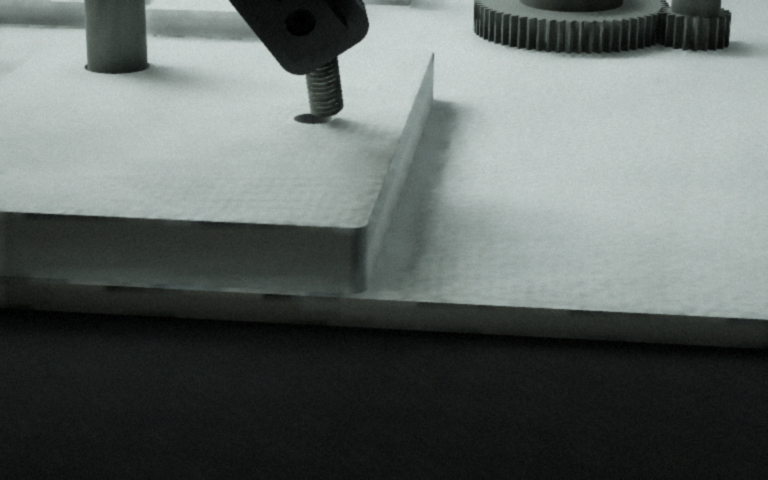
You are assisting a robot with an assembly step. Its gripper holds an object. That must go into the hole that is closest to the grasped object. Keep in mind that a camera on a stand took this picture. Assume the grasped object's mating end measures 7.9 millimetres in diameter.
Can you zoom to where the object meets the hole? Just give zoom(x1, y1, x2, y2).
zoom(250, 40, 370, 160)
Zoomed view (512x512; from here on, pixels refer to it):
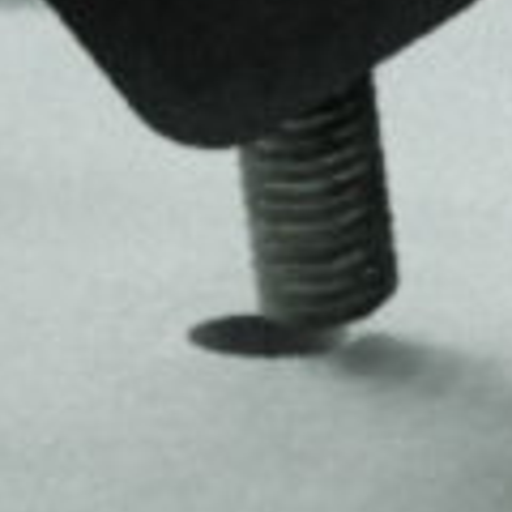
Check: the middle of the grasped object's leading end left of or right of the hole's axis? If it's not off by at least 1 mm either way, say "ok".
right
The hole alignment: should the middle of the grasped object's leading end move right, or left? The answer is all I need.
left
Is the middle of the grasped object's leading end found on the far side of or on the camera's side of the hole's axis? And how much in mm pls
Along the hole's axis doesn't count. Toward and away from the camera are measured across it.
1 mm to the camera's side
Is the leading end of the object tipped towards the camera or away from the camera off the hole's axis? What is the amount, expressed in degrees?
15° away
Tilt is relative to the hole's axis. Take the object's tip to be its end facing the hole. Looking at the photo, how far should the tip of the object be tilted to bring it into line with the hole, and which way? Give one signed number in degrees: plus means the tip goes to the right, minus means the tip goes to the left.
-6°
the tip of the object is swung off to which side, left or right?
right
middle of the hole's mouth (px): (271, 333)
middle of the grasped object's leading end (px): (328, 293)
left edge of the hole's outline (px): (188, 333)
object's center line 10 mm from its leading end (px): (307, 134)
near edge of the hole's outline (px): (271, 356)
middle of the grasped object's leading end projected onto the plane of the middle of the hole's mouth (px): (328, 339)
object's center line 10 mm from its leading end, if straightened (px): (328, 115)
